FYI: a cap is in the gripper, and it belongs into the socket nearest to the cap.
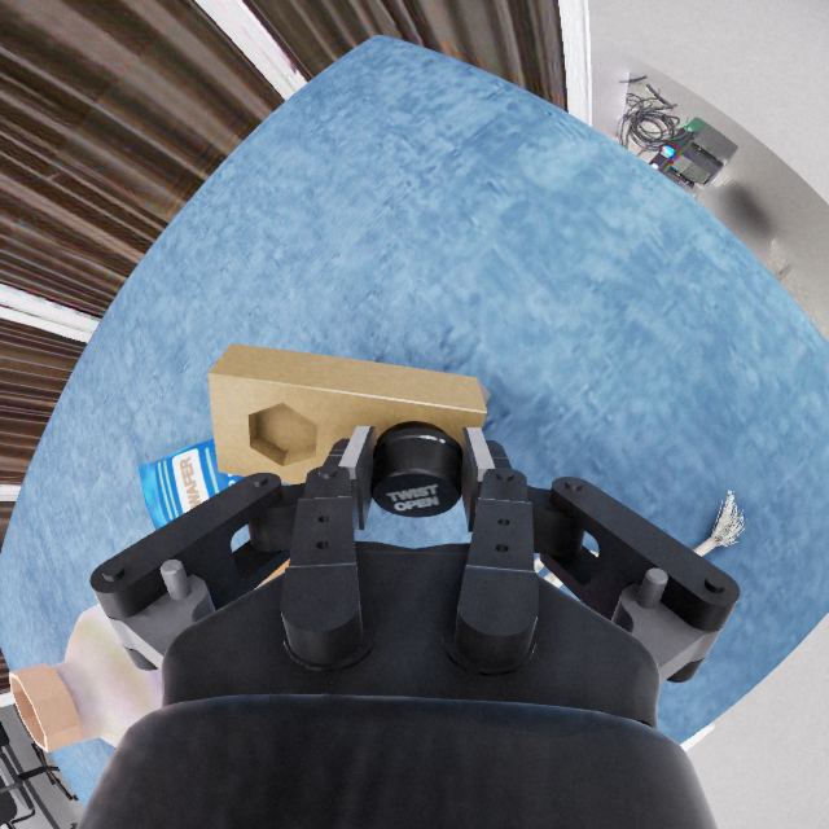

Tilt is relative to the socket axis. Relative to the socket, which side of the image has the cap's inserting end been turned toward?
Right
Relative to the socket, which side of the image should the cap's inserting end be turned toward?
Left
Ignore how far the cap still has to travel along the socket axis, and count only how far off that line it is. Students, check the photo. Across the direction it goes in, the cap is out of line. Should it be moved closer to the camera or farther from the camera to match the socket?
Farther
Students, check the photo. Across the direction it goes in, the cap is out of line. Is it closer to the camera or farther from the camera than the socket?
Closer
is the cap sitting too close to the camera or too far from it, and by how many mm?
too close to the camera, 13.7 mm
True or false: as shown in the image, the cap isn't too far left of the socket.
True
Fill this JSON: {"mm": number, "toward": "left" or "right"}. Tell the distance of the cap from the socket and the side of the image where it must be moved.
{"mm": 1.6, "toward": "left"}
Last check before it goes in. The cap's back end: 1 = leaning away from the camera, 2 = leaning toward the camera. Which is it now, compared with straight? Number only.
1
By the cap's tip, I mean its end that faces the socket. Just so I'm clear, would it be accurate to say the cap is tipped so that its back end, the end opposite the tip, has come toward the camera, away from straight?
No
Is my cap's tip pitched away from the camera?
No.
